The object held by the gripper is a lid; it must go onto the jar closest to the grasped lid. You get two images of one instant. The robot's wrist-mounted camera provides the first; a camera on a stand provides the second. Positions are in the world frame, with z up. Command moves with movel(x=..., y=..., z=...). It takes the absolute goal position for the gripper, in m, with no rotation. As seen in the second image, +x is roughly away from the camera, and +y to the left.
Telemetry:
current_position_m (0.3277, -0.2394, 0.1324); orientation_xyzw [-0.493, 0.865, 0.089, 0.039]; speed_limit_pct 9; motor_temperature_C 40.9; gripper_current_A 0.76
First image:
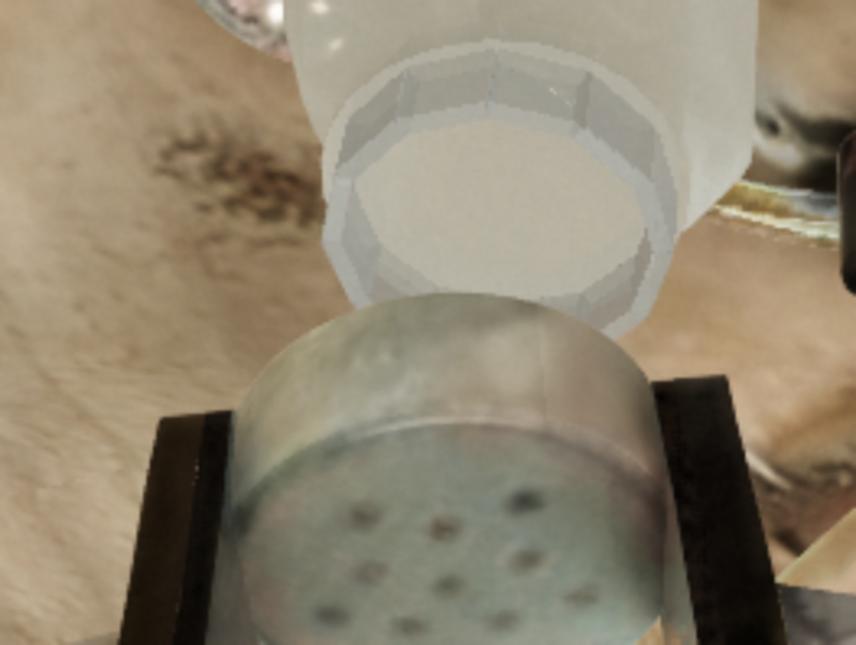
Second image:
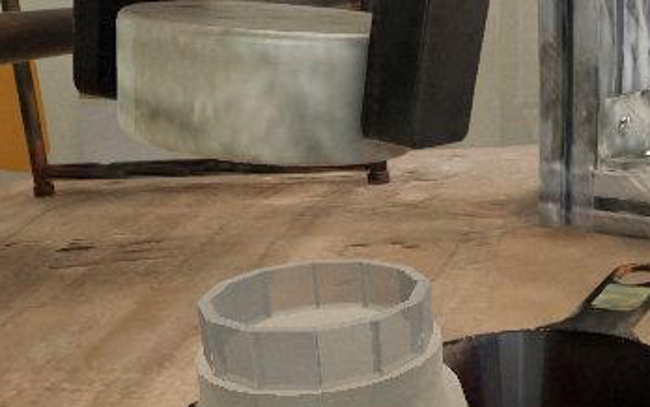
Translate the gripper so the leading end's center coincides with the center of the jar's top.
movel(x=0.3302, y=-0.2433, z=0.1084)

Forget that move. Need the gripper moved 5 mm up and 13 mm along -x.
movel(x=0.3147, y=-0.2394, z=0.1374)
